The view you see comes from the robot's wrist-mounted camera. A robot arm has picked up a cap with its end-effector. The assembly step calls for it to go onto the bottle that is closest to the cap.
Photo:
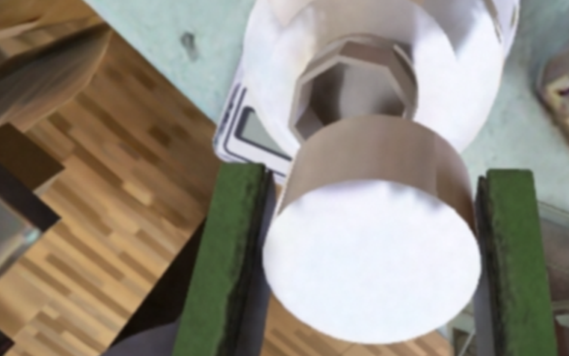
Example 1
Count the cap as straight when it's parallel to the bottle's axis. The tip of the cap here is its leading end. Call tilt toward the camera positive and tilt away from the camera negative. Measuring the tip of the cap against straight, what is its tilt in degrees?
+11°

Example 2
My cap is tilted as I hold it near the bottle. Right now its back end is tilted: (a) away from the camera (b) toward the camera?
a

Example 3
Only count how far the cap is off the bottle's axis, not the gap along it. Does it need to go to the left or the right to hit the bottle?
left

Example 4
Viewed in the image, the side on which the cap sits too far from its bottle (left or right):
Right

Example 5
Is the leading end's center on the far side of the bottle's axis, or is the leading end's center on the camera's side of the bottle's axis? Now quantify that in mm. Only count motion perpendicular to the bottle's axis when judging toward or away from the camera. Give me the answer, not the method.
3.8 mm to the far side

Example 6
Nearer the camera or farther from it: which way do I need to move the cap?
Nearer the camera.

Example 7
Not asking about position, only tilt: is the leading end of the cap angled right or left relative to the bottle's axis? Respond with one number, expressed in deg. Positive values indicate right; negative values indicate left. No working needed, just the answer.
-3

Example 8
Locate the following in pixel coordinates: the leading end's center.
(378, 195)

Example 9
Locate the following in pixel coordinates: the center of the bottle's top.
(350, 118)

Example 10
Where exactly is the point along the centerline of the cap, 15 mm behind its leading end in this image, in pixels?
(373, 252)

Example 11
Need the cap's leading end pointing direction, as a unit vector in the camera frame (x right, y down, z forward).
[0.02, -0.51, 0.86]

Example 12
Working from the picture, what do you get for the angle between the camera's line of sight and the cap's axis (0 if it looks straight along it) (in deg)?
37

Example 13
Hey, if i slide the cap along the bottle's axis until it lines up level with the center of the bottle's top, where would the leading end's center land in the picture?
(387, 144)

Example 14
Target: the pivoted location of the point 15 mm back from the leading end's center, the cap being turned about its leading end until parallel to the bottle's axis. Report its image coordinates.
(372, 236)

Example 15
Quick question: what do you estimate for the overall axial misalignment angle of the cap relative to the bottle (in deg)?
12
